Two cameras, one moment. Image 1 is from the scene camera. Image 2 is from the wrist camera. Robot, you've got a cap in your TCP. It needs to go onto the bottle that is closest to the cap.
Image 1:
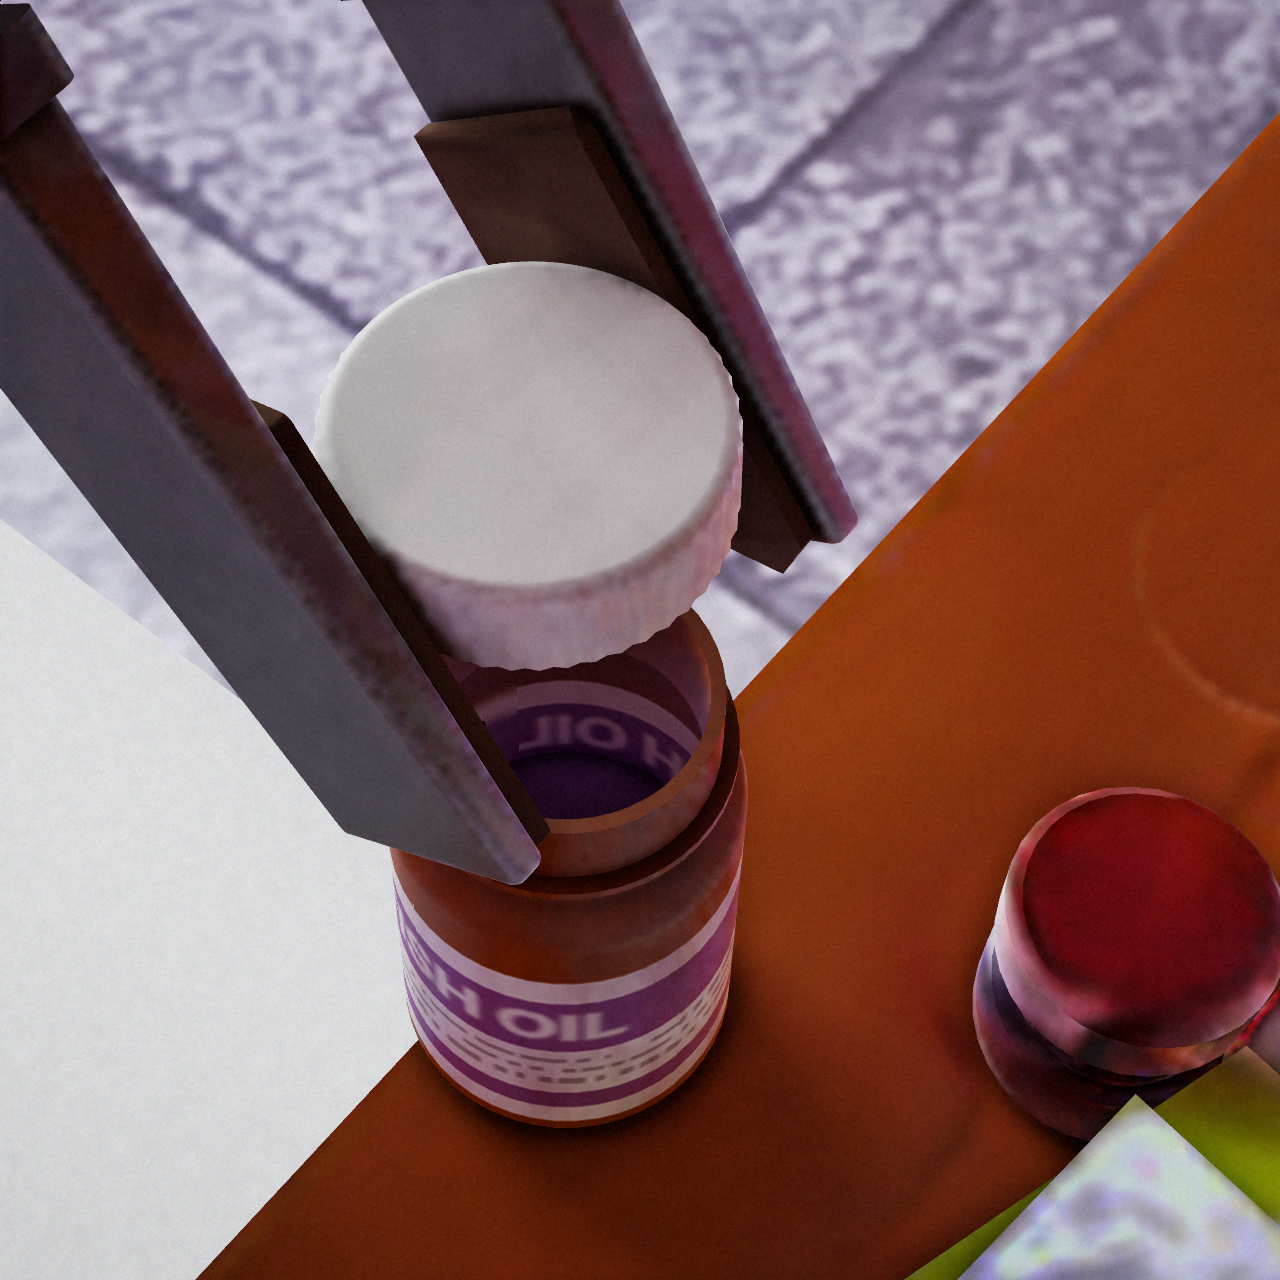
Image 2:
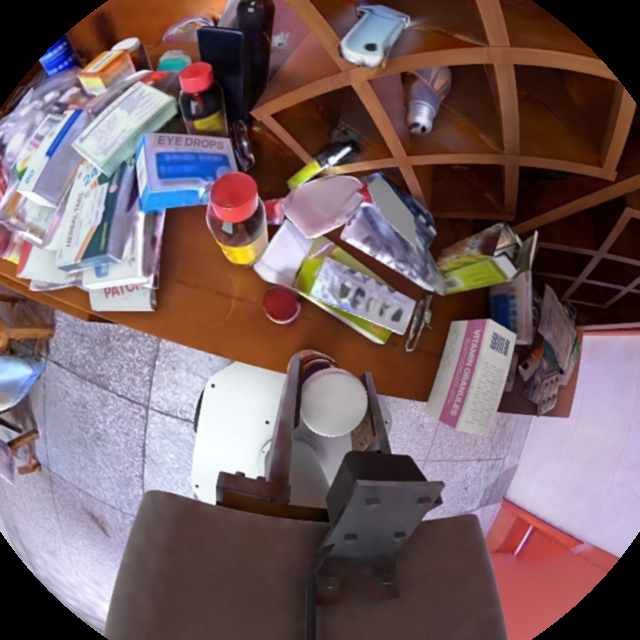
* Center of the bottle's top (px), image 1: (565, 690)
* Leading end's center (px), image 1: (531, 494)
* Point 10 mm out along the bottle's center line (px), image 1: (565, 636)
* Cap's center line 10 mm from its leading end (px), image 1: (527, 426)
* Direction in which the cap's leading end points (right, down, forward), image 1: [0.00, 0.54, 0.84]
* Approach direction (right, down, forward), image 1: [-0.02, 0.51, 0.86]
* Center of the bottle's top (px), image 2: (321, 383)
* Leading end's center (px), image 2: (331, 400)
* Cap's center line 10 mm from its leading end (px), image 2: (335, 405)
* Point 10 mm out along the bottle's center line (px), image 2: (324, 386)
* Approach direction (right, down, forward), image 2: [-0.19, 0.04, 0.98]
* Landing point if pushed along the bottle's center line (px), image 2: (320, 388)
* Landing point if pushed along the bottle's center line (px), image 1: (535, 669)

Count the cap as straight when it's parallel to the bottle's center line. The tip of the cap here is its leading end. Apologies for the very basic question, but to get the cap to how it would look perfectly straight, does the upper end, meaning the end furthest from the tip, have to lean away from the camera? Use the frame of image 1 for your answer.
No

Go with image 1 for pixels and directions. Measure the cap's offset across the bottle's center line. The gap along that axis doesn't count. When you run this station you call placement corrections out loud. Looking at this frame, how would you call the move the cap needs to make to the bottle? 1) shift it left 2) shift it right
2

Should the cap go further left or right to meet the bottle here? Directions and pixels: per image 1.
right

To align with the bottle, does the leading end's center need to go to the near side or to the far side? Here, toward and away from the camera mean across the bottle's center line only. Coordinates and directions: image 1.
Near side

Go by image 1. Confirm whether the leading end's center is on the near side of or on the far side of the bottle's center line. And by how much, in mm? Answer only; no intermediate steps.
2.4 mm to the far side

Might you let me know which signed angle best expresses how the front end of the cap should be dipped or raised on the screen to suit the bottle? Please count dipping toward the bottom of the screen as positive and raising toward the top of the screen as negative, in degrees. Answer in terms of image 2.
+2°

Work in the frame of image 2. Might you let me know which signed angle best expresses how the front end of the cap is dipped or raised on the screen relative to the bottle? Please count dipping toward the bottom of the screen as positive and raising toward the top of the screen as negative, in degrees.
-2°

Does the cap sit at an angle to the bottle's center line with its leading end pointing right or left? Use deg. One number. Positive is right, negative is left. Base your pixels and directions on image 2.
1

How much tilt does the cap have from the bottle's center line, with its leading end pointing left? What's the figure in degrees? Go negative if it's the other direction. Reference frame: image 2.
-1
